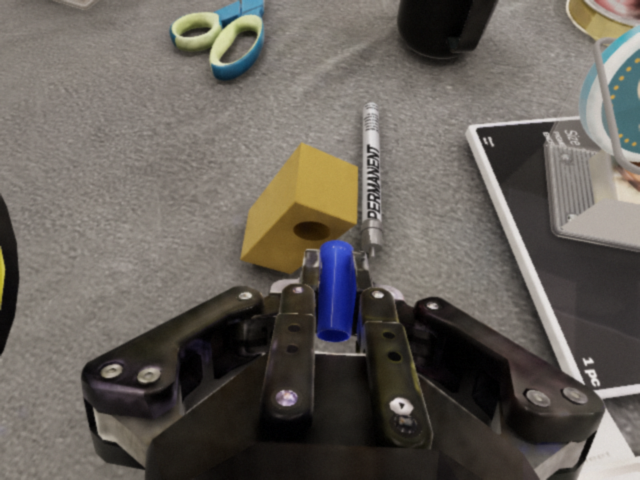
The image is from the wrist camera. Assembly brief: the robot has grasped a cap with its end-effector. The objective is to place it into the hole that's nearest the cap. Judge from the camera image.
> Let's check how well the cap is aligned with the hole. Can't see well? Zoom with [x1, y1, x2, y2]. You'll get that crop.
[250, 170, 430, 350]
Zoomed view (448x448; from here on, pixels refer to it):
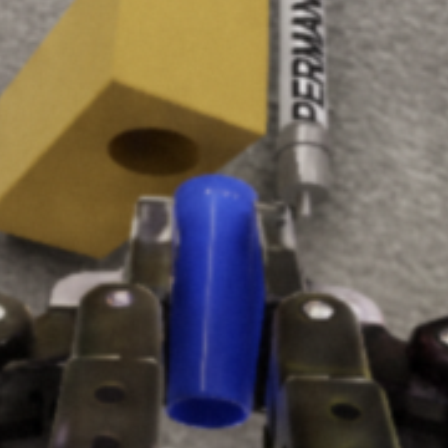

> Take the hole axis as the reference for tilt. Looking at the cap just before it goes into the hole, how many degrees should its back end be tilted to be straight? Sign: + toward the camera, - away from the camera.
-6°

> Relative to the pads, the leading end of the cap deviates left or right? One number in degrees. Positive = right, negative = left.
0

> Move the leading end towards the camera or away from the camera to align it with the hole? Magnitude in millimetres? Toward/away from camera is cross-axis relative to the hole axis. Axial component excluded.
away, 0.3 mm

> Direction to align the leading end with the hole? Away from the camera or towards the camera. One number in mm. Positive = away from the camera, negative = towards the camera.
0.3

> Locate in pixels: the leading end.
x=215, y=197

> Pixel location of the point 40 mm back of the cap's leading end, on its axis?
x=208, y=384

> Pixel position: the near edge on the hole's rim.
x=154, y=127

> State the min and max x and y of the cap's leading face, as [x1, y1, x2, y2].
[172, 172, 258, 220]

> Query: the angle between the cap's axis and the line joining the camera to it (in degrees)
56°

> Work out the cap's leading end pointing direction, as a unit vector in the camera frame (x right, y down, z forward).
[0.06, -0.81, 0.58]

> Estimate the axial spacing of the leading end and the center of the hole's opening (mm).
9.6 mm

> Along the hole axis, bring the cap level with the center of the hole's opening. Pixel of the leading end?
x=217, y=156
